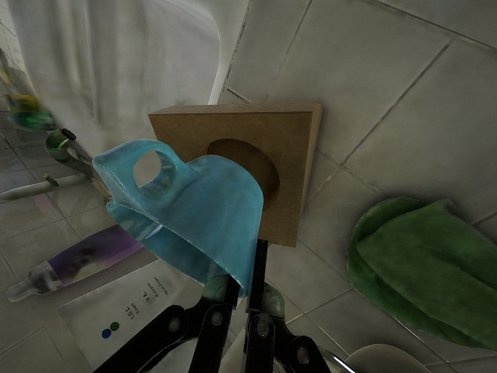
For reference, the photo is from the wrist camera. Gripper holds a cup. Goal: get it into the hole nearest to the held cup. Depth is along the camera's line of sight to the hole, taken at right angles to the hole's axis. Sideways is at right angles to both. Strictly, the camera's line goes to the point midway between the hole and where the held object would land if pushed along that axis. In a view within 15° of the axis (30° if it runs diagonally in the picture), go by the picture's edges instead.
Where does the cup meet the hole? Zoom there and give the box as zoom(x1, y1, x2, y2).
zoom(160, 100, 360, 300)
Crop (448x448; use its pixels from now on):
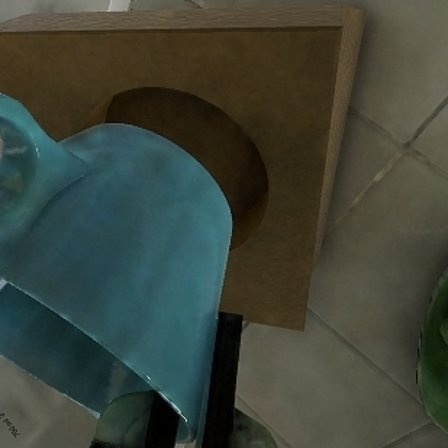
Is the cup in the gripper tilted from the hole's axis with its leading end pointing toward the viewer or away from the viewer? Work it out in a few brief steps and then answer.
If it were straight, the cup would be seen about 42° from end-on
It's seen about 56° from end-on
Its rear end leans 56 - 42 = 14° away from the viewer, so its leading end points toward the viewer
So: Toward
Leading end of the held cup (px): [151, 196]
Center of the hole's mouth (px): [168, 184]
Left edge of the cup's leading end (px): [76, 146]
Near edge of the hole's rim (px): [216, 106]
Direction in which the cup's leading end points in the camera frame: [0.42, -0.66, 0.62]
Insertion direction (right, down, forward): [0.26, -0.56, 0.78]
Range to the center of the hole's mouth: 15.9 cm
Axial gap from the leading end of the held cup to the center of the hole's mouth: 12.2 mm
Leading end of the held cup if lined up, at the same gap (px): [158, 202]
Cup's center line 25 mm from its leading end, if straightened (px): [123, 240]
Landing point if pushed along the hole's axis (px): [161, 179]
